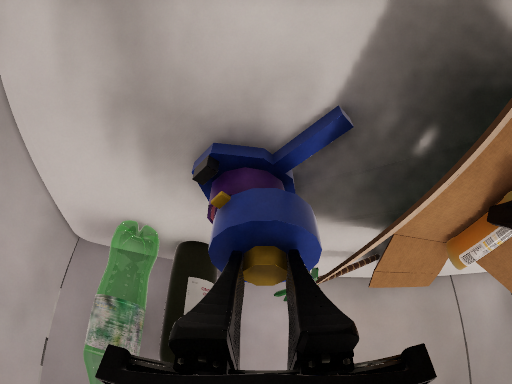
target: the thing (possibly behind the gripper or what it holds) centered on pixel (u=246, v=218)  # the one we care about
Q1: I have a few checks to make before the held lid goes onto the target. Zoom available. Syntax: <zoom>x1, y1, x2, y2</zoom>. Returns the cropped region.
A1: <zoom>160, 130, 350, 320</zoom>
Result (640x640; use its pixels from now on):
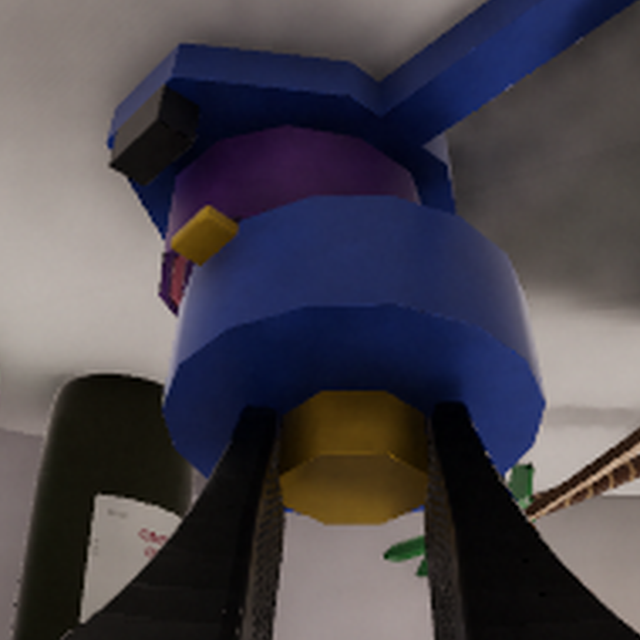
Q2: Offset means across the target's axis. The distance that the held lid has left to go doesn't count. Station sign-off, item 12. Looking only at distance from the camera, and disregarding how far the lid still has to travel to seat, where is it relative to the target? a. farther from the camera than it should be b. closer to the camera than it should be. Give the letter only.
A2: b
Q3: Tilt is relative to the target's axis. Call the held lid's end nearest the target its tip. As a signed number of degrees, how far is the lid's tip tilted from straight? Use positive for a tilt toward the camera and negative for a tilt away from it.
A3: -9°
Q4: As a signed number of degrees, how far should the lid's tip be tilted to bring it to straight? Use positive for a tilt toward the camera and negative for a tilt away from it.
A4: +9°
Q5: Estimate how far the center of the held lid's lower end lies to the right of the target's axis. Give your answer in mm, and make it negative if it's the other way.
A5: 13.4
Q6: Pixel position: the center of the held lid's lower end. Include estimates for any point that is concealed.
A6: (353, 325)
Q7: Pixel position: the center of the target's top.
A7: (292, 296)
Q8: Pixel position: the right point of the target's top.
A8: (429, 299)
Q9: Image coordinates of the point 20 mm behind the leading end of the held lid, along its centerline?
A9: (353, 403)
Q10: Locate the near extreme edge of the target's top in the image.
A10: (290, 209)
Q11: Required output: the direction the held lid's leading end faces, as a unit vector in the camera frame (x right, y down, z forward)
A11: [0.02, -0.66, 0.75]
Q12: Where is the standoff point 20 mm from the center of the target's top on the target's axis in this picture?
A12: (289, 373)
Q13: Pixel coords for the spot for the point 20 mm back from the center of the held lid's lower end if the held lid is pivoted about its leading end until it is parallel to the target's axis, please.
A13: (353, 412)
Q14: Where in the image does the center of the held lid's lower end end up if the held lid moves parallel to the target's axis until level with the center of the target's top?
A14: (353, 265)
